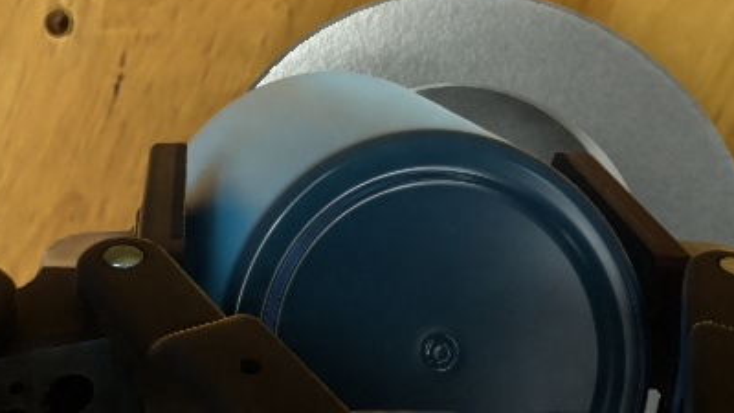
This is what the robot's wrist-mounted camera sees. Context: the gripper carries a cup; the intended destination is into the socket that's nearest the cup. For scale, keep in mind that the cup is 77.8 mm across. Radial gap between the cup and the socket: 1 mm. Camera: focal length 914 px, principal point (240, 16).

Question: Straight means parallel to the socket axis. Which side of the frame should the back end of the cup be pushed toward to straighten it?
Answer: Left

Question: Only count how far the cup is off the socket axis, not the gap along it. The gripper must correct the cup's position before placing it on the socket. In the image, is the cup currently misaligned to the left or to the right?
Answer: To the left

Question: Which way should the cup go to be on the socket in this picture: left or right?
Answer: right

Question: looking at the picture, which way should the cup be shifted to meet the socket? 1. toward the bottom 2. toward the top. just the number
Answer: 1
